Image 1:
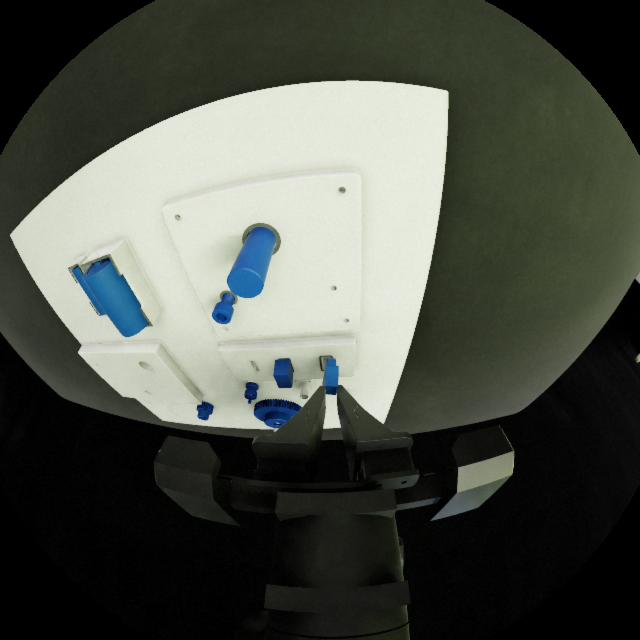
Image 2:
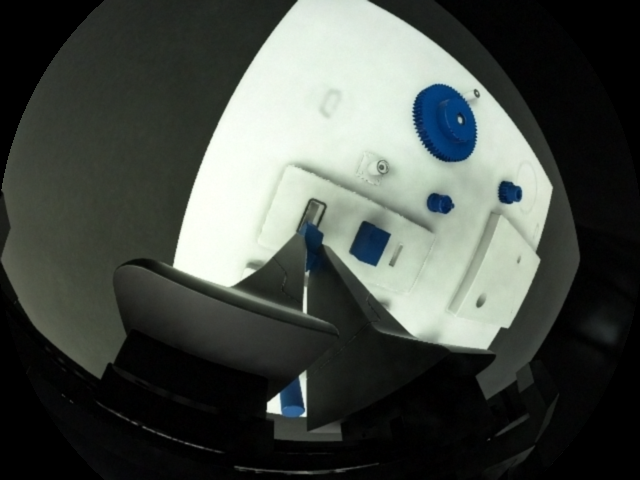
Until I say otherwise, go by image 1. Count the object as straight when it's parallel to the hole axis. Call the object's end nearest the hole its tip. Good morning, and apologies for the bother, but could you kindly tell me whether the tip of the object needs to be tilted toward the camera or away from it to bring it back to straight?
Toward
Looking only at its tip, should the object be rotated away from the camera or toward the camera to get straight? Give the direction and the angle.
Toward the camera, 12°
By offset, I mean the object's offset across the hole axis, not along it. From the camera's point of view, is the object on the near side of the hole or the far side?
The near side.
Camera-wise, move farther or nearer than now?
Farther
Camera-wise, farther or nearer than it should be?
Nearer
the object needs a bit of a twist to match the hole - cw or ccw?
ccw
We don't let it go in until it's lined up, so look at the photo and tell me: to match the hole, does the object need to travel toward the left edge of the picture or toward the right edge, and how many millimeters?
Toward the left edge, 2.5 mm
